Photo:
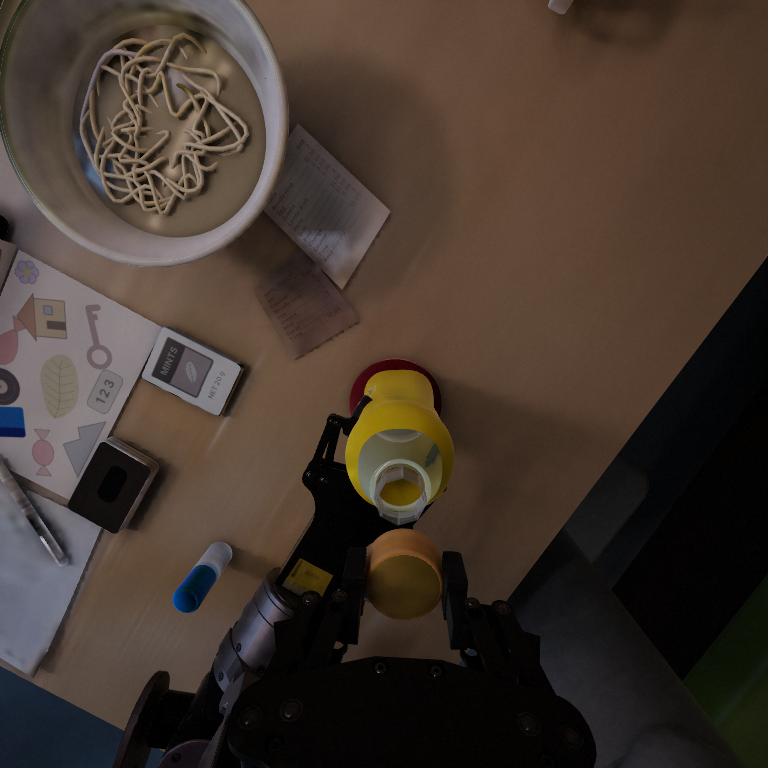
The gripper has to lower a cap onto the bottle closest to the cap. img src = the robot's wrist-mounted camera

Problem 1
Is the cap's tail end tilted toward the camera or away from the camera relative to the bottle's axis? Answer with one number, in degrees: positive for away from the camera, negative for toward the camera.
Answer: 1

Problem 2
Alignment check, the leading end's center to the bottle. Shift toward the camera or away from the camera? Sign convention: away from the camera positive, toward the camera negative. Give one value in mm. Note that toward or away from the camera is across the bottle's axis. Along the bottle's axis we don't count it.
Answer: -12.7

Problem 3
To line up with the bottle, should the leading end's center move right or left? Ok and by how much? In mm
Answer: Left, 0.4 mm

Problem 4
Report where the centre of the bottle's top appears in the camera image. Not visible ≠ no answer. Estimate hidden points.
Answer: [400, 500]

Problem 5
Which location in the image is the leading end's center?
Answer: [403, 562]

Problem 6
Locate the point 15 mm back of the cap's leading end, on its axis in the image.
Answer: [404, 585]

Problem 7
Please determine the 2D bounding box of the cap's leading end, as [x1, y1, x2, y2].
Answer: [366, 527, 441, 595]

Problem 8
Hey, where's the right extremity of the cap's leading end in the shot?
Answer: [441, 561]

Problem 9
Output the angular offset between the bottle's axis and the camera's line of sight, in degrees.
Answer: 25 degrees

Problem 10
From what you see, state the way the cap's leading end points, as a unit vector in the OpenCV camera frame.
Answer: [0.03, -0.19, 0.98]

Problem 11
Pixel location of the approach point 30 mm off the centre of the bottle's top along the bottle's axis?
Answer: [401, 532]

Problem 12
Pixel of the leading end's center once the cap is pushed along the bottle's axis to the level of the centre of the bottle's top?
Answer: [402, 524]

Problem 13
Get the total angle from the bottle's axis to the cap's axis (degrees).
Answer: 1 degree
